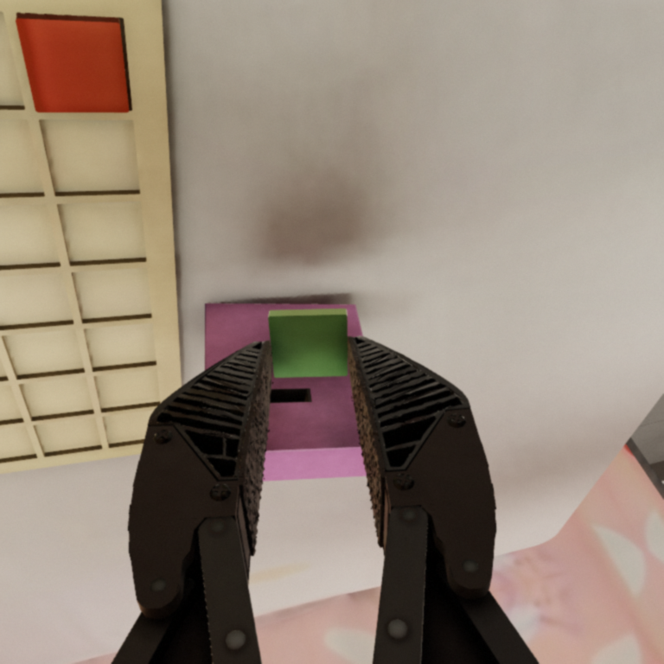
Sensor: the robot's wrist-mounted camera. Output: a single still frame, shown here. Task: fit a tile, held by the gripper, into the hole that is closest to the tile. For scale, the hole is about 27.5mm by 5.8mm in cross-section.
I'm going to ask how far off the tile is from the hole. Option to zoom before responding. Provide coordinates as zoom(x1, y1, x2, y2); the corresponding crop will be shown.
zoom(170, 190, 440, 460)
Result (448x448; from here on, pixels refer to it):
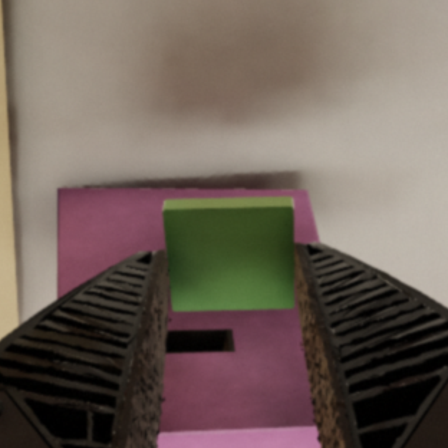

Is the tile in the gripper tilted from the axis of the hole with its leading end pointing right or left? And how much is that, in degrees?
10.2° right

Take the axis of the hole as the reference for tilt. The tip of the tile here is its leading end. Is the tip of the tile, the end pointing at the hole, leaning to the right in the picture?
Yes

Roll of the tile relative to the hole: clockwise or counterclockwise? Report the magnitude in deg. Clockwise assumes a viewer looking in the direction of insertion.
8.2° clockwise

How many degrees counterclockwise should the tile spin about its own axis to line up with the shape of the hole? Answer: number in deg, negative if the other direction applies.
+8.2

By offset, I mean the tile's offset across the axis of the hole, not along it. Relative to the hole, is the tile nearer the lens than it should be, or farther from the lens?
Nearer

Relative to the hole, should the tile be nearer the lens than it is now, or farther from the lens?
Farther

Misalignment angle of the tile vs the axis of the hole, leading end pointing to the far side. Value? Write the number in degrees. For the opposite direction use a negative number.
-10.4

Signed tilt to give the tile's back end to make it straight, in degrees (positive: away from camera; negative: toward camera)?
-10.4°
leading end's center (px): (233, 304)
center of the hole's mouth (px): (166, 341)
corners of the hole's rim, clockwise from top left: (102, 332), (226, 330), (229, 350), (103, 354)
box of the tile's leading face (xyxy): [172, 297, 294, 311]
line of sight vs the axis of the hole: 37.9°
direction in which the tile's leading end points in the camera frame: [0.02, 0.82, 0.57]
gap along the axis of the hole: 17.3 mm
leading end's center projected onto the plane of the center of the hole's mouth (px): (224, 355)
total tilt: 14.5°
